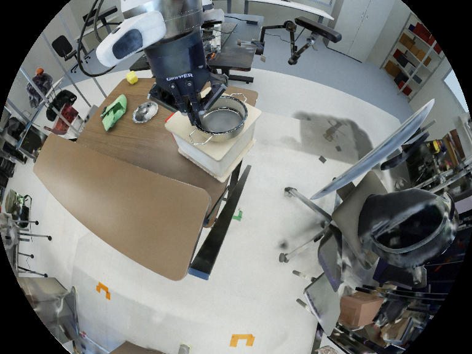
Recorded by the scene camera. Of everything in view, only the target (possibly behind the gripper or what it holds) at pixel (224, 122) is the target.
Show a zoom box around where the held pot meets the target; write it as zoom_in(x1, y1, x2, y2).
zoom_in(150, 50, 280, 180)
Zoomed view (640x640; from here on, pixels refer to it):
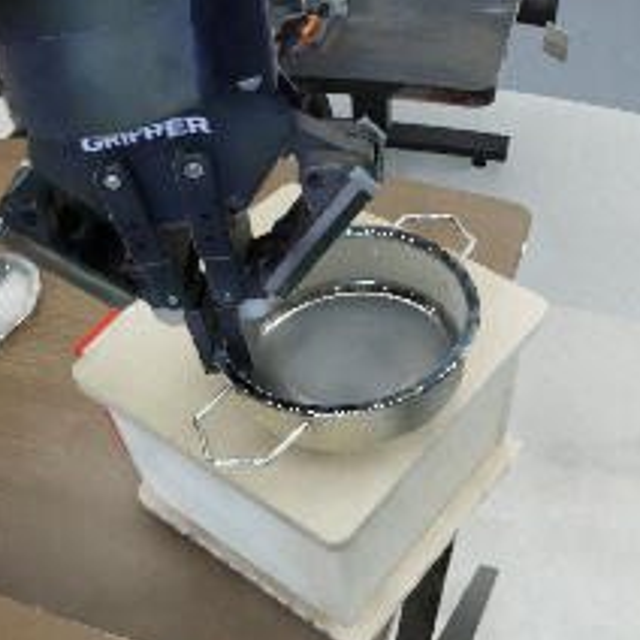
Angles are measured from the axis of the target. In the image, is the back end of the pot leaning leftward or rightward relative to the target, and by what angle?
Leftward, 3°
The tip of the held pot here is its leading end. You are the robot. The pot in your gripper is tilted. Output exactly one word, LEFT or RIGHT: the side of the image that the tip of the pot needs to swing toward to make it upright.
LEFT
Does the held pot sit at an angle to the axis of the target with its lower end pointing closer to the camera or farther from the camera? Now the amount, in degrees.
Closer, 2°
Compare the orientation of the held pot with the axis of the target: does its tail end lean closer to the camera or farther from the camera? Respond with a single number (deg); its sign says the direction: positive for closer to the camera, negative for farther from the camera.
-2
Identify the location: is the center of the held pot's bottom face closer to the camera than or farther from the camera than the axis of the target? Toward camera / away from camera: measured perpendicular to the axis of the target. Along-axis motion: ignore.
Closer
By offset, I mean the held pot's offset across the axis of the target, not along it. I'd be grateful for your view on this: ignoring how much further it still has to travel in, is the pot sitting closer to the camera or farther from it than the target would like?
closer
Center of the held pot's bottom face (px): [351, 364]
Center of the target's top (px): [364, 357]
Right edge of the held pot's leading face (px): [460, 354]
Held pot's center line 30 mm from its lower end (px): [343, 310]
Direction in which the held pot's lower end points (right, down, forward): [0.03, 0.39, 0.92]
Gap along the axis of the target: 3.1 mm
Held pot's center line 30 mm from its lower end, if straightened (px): [348, 312]
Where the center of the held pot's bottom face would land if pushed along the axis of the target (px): [351, 368]
